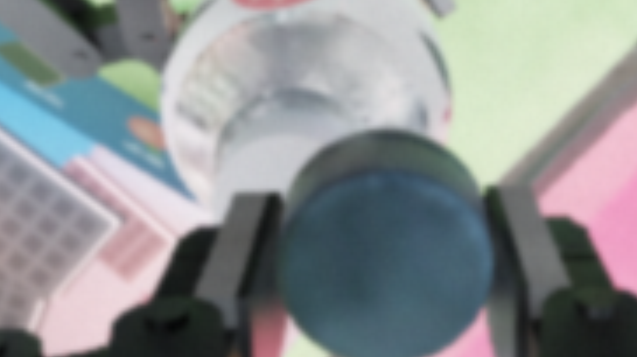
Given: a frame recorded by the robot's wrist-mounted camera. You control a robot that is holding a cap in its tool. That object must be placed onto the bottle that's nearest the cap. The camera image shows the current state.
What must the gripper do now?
Shift the cap 16.2 mm left and 8.3 mm farther from the camera. Then push it straight on.
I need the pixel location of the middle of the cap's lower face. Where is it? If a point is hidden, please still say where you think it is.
(384, 224)
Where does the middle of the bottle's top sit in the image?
(287, 206)
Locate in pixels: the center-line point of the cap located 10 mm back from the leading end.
(384, 251)
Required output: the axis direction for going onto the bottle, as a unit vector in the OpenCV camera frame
[-0.04, -0.29, 0.95]
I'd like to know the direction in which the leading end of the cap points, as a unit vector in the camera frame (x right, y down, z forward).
[-0.04, -0.29, 0.95]
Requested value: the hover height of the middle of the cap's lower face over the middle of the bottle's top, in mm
22.7
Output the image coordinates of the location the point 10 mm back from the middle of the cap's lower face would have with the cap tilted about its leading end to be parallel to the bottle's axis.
(385, 251)
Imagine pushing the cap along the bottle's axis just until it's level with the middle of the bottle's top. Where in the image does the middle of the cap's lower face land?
(383, 171)
